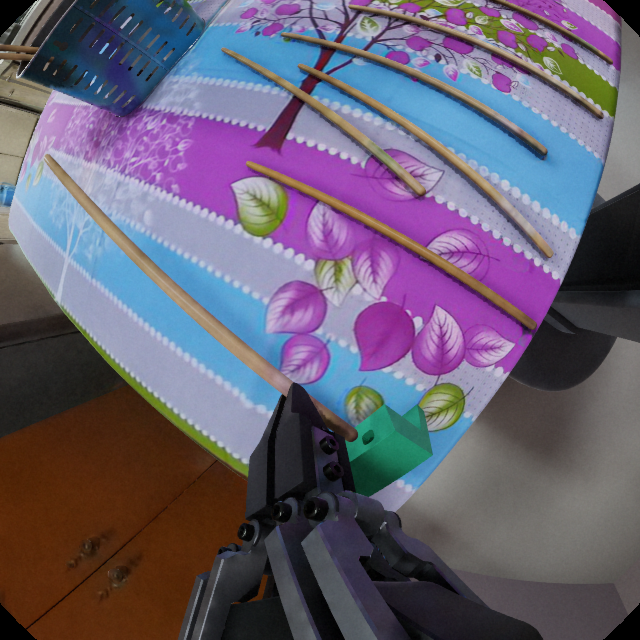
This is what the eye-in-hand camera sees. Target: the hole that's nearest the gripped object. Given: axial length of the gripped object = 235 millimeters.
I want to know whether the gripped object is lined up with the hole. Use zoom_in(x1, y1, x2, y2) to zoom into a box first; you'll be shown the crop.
zoom_in(310, 390, 410, 490)
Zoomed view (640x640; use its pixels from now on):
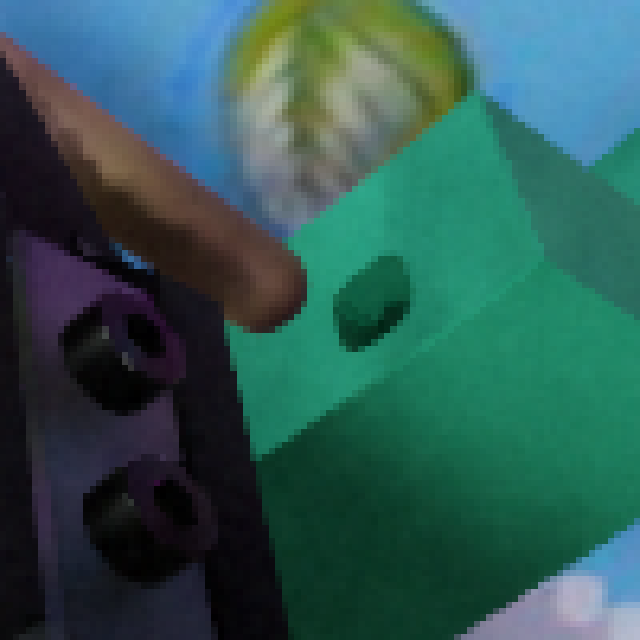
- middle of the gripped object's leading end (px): [292, 307]
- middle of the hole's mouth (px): [372, 302]
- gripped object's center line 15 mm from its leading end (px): [141, 198]
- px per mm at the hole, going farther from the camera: 8.3
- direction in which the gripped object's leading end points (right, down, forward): [0.75, 0.64, 0.13]
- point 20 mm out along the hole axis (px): [192, 191]

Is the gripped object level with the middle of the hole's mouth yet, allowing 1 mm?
no
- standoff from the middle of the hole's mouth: 8.3 mm
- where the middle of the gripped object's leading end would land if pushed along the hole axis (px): [364, 349]
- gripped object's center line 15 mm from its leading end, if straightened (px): [148, 221]

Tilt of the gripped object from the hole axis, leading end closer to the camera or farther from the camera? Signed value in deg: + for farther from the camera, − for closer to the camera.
-11

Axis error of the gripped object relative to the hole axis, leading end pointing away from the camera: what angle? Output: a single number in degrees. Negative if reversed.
-11

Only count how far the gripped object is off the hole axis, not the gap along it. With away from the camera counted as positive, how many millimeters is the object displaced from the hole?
-2.2 mm

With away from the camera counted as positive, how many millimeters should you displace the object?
2.2 mm
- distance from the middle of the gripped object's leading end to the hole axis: 4.1 mm
